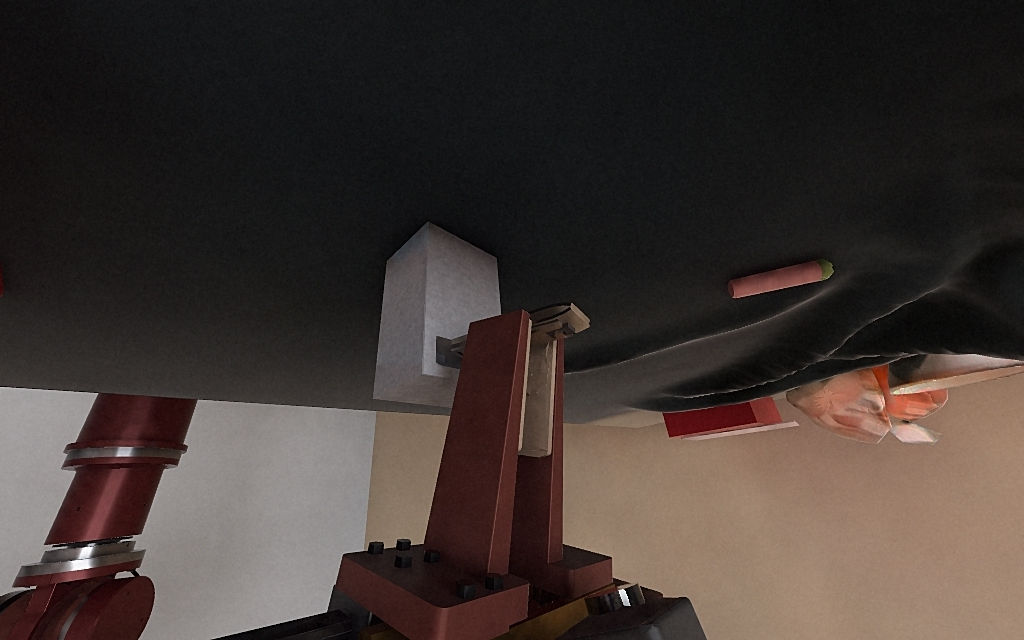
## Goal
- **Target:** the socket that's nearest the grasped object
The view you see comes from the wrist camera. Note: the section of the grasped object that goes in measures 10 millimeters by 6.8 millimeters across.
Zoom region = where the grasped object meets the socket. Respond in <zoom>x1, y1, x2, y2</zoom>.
<zoom>400, 300, 500, 400</zoom>
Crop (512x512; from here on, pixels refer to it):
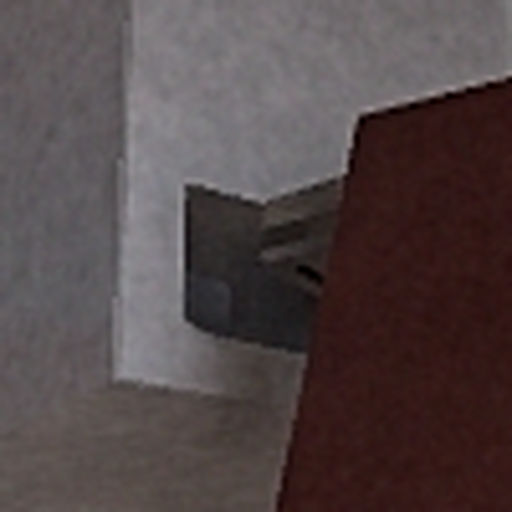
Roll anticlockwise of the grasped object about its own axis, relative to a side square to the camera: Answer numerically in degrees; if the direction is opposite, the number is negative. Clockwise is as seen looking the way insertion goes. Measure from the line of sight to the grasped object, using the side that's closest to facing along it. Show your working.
Across its leading end, its midline runs from (293, 293) to (309, 223)
Square to the camera, that would run from (311, 295) to (292, 220)
So it's rolled about 34° clockwise
=> -34
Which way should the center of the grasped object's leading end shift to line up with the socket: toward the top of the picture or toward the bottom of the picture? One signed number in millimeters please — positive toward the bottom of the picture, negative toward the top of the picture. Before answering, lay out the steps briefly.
Leading end at (301, 257), socket at (265, 273)
Gap along the axis ≈ 4.5 mm
Pushed straight in, it lands at (266, 275)
Its miss has a component of 2.1 px toward the bottom of the picture
Scale that way ≈ 12.64 px/mm
Offset = 2.1 / 12.64 = 0.2 mm
=> -0.2
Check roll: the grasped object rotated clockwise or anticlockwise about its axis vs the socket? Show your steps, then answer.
Across its leading end, its midline runs from (293, 293) to (309, 223)
Matched to the socket, that would run from (298, 295) to (304, 221)
So it's rolled about 10° clockwise
=> Clockwise
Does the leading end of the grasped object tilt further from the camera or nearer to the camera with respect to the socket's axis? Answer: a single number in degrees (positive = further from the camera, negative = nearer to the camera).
0
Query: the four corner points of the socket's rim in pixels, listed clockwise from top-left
(185, 181), (339, 224), (343, 362), (182, 328)
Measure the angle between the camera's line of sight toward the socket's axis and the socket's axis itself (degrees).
42
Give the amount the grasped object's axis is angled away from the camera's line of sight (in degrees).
44
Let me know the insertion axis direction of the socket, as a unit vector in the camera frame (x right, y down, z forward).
[-0.71, 0.37, 0.60]
